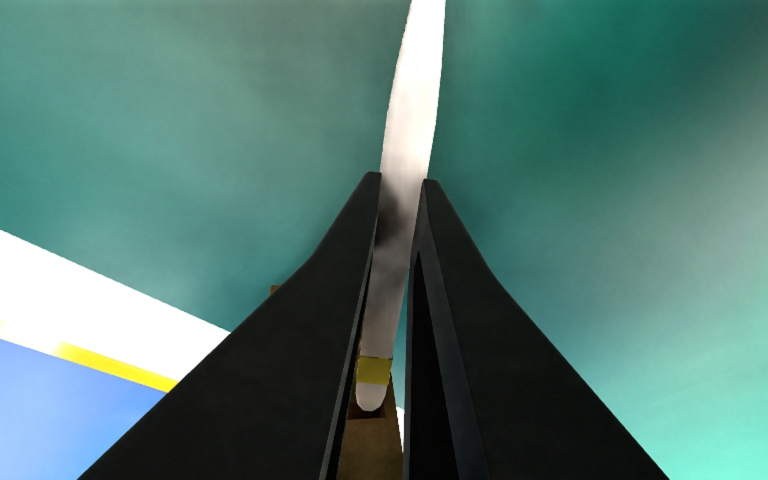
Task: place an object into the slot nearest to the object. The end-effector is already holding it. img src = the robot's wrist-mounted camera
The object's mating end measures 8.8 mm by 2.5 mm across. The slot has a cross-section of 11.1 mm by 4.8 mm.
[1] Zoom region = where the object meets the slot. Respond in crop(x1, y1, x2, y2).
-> crop(300, 290, 430, 420)
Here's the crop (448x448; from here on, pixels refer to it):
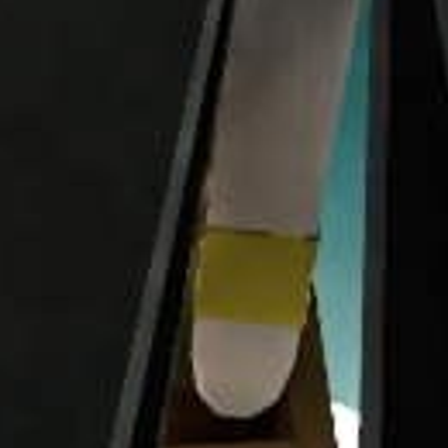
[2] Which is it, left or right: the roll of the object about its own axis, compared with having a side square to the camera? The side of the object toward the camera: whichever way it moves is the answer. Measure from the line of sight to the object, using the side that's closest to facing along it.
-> right
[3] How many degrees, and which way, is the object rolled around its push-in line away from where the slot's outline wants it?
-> 9° clockwise.
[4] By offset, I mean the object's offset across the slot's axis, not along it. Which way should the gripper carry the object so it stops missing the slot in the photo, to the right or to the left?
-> It should carry it to the left.
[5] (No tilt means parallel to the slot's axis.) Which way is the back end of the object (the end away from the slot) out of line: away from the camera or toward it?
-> Away from the camera
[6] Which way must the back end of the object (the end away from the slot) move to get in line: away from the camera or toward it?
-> Toward it
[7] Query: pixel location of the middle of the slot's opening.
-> (223, 415)
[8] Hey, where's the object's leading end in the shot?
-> (235, 406)
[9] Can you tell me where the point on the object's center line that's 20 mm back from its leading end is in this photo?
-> (261, 211)
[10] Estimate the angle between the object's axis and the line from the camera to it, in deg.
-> 43
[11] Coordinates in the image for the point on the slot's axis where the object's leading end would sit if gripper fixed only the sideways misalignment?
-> (225, 406)
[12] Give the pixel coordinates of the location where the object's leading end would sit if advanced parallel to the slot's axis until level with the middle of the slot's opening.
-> (233, 415)
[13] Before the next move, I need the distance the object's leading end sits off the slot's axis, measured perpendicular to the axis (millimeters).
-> 0.8
